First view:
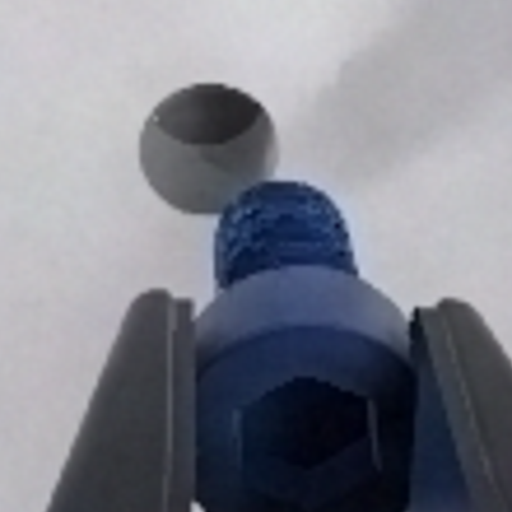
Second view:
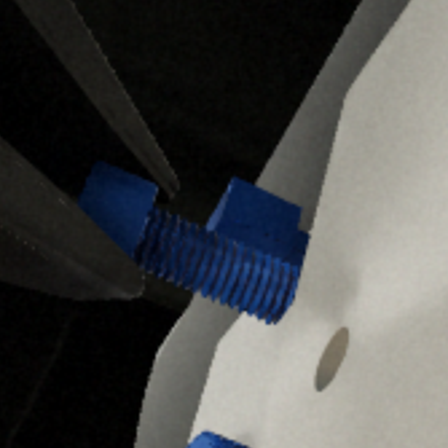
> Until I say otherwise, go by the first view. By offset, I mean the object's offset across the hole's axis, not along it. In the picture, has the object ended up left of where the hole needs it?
No
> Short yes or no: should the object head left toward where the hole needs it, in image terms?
Yes
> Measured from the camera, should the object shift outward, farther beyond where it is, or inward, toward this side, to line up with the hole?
Inward
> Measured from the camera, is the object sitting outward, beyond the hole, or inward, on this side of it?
Outward
